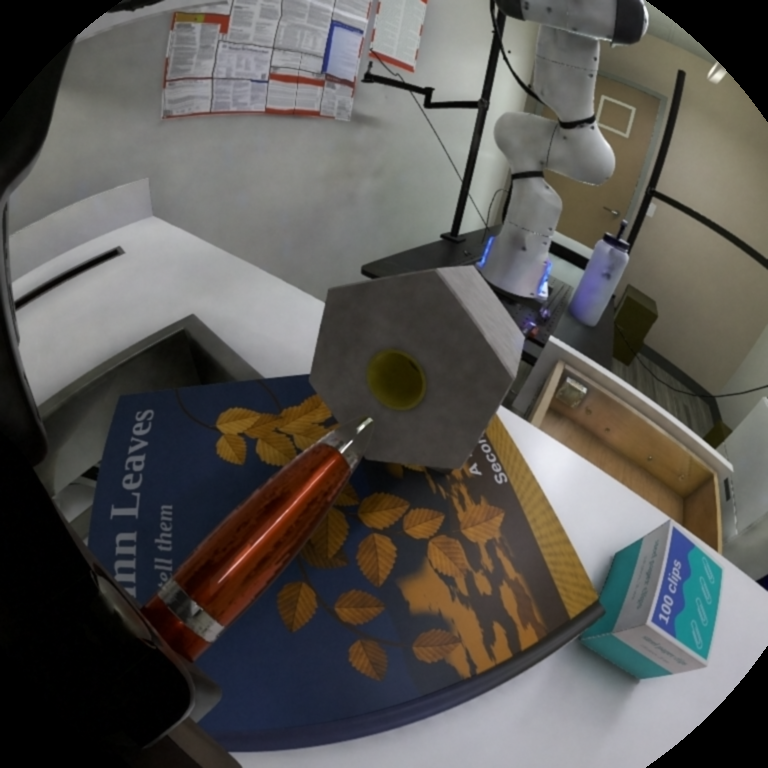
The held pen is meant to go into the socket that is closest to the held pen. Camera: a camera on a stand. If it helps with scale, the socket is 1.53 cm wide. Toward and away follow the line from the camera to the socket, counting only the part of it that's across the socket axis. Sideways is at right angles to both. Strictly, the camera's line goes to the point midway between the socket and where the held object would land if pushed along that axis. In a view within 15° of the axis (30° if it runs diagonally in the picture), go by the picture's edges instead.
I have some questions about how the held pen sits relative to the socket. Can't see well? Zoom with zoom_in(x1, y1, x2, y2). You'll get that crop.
zoom_in(210, 270, 520, 580)
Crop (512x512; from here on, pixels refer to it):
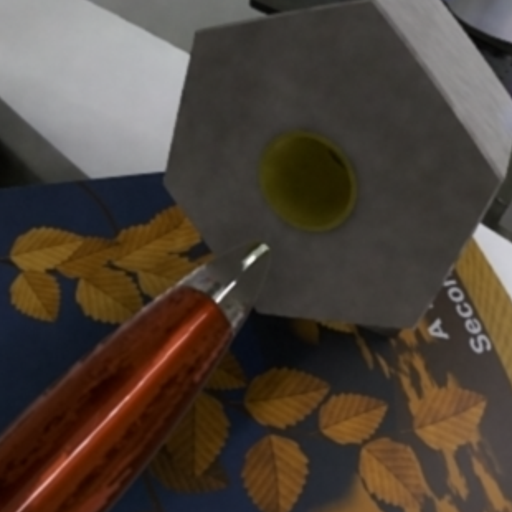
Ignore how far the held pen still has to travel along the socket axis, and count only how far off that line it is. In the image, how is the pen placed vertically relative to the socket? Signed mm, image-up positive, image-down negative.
-3.2 mm
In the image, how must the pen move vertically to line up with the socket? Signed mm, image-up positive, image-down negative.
+3.2 mm
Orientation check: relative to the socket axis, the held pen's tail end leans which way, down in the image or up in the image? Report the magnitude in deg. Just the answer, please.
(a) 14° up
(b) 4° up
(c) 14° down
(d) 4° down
d
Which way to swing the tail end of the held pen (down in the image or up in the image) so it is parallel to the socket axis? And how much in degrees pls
up, 4°
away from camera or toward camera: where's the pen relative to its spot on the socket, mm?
away from camera, 4.5 mm
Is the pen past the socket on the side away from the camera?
Yes
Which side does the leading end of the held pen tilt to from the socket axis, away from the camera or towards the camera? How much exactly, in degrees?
towards, 7°
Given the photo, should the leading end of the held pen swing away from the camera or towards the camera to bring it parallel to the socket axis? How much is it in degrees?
away, 7°
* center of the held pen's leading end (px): (260, 250)
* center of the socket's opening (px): (305, 182)
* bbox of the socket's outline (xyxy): [263, 136, 350, 226]
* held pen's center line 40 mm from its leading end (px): (63, 461)
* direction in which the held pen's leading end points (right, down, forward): [0.47, -0.47, 0.74]
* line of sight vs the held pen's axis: 49°
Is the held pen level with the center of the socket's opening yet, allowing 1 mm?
no
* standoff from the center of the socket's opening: 13.7 mm
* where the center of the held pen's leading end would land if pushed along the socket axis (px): (301, 212)
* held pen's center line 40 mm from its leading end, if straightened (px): (54, 434)
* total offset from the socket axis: 5.5 mm
